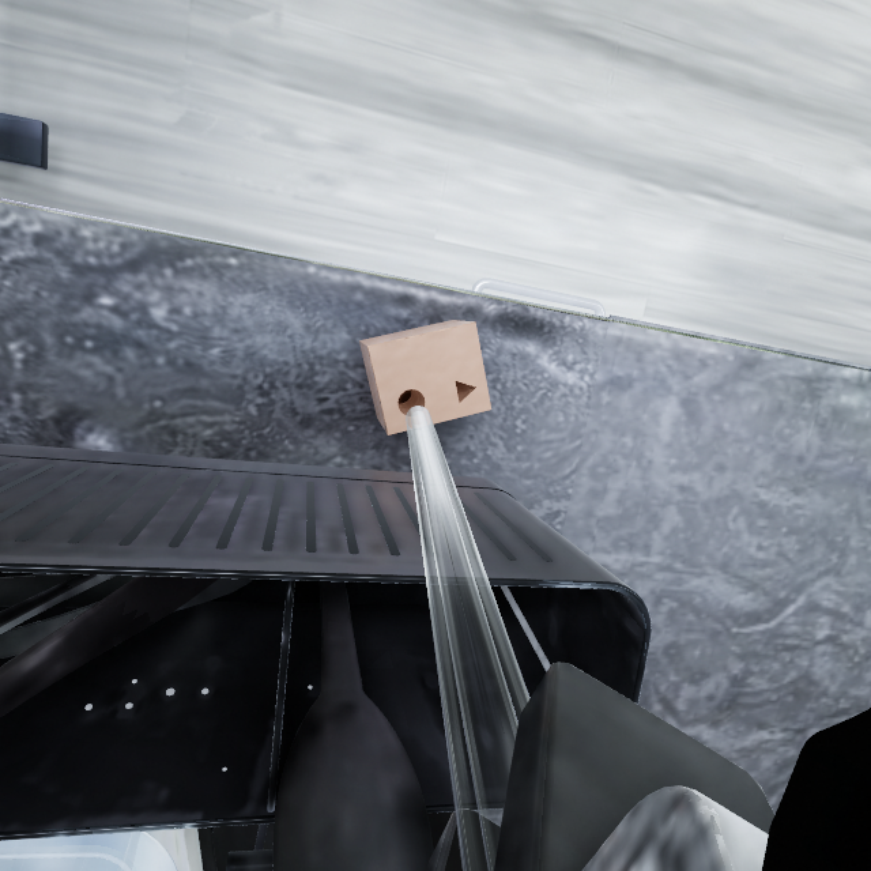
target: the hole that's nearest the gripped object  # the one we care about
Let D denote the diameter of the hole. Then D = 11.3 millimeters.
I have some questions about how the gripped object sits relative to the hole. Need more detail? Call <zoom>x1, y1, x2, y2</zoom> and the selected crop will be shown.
<zoom>350, 360, 490, 500</zoom>
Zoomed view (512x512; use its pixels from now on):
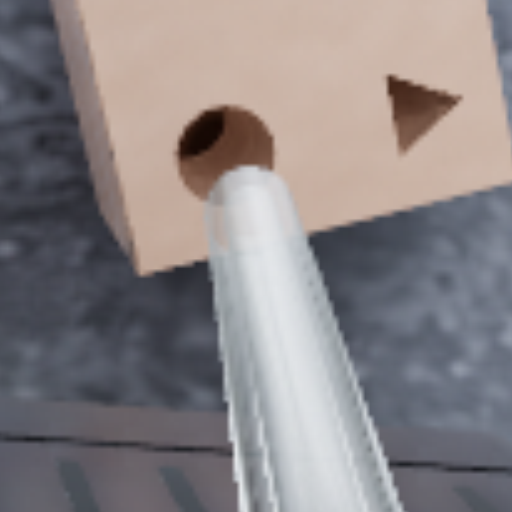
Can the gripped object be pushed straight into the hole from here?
Not yet. Tilt the gripped object's rear end 8° right, pivoting on its leading end. Move the gripped object 2.2 mm left and 5.9 mm toward the top of the picture. Then guide it straight in.
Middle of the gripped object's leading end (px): [249, 211]
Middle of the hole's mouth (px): [226, 156]
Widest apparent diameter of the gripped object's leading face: 90 px
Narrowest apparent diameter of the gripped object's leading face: 88 px
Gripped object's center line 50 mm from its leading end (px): [274, 318]
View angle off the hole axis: 13°
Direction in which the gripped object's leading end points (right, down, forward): [-0.07, -0.22, 0.97]
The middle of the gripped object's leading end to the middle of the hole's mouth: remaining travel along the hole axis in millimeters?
Can't tell exactly from nearly end-on: roughly 0 to 19 mm. A side view would help.
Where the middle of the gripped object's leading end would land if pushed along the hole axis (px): [245, 207]
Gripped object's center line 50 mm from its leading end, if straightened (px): [348, 312]
